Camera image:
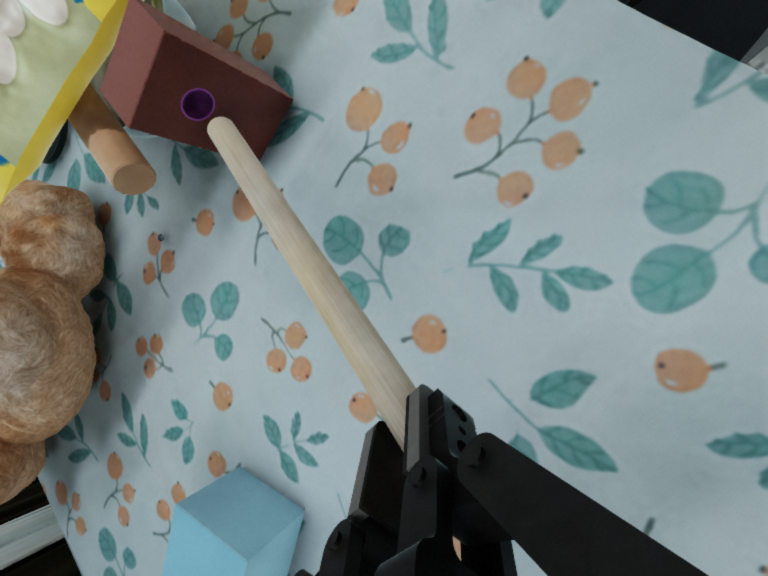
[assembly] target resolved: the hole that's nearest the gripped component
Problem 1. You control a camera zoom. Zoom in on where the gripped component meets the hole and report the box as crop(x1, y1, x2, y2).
crop(140, 70, 290, 220)
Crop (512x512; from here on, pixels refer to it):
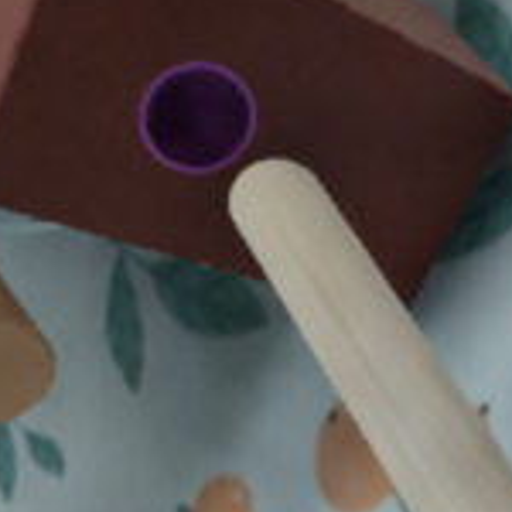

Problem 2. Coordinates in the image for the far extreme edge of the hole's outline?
(230, 155)

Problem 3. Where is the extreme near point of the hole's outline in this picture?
(164, 80)

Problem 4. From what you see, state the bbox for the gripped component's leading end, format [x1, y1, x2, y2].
[228, 156, 323, 244]

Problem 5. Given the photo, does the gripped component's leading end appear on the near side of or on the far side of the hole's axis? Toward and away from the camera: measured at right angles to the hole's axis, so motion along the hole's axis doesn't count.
far side

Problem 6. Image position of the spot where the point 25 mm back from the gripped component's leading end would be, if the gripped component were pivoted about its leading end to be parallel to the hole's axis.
(348, 284)

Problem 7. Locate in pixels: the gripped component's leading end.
(276, 201)

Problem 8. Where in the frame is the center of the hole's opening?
(199, 119)

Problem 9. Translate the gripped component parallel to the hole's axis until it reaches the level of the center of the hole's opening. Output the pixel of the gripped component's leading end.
(225, 142)

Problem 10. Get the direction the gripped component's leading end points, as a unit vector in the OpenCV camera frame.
[-0.54, -0.72, 0.44]

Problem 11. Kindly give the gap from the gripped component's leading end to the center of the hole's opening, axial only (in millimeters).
19.1

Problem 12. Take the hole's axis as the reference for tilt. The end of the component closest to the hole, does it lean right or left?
It leans right.

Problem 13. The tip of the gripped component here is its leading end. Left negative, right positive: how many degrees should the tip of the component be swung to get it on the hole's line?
-5.0°

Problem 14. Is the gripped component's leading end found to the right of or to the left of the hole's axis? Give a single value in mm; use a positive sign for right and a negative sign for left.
0.8

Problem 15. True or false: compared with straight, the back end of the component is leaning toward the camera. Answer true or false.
true

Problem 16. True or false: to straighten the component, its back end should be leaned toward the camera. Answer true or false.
false
